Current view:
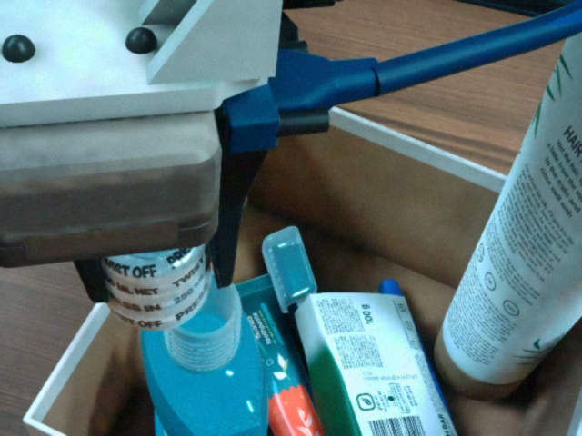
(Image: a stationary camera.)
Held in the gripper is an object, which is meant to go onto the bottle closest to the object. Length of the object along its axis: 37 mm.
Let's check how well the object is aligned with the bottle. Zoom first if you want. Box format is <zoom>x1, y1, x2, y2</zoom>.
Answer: <zoom>0, 110, 300, 410</zoom>
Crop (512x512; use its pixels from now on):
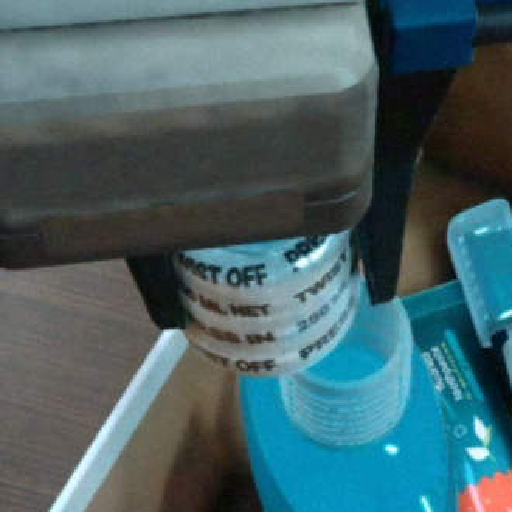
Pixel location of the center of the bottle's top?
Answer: (344, 329)
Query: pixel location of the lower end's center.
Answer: (268, 302)
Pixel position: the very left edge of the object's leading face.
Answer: (179, 308)
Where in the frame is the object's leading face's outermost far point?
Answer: (264, 227)
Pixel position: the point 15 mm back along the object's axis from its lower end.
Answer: (264, 261)
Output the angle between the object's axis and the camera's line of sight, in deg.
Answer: 28°
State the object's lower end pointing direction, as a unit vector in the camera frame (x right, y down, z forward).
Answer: [-0.08, 0.53, 0.84]
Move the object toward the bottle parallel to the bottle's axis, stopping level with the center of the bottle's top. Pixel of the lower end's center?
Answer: (269, 309)
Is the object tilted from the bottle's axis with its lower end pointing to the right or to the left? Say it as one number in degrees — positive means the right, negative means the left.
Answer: 0
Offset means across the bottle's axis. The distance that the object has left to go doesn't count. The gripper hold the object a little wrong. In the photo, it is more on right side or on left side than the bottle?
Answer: Left side
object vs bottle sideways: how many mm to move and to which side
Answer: 13.1 mm, right
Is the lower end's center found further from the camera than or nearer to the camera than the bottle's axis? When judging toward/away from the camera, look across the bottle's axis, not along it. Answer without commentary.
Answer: further
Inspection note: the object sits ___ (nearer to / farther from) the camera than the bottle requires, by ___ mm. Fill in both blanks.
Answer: Farther from, 5.0 mm
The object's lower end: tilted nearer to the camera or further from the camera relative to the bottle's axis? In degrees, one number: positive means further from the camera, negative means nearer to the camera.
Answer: 0
